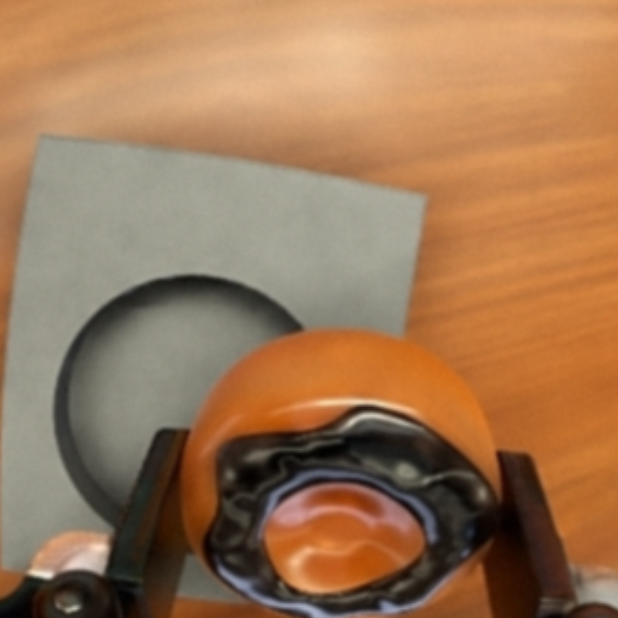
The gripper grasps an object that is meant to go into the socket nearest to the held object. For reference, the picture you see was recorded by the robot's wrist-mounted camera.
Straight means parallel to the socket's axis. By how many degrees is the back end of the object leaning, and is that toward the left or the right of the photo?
11°, toward the left.
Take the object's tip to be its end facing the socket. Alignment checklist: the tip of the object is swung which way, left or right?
right
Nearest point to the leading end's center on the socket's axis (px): (188, 438)
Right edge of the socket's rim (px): (336, 416)
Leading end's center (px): (341, 451)
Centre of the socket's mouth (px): (193, 421)
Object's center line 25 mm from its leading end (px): (338, 539)
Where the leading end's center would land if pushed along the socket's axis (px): (329, 433)
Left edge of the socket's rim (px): (53, 425)
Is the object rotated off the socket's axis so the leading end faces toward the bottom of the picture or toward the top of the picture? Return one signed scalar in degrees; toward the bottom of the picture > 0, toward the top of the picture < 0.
-22
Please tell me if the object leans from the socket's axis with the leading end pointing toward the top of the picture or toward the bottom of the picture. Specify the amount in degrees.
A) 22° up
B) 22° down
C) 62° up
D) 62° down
A
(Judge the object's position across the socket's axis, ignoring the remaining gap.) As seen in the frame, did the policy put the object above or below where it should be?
Below
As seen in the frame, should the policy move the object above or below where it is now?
Above
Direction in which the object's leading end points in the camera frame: [0.01, -0.53, 0.85]
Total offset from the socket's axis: 31.1 mm
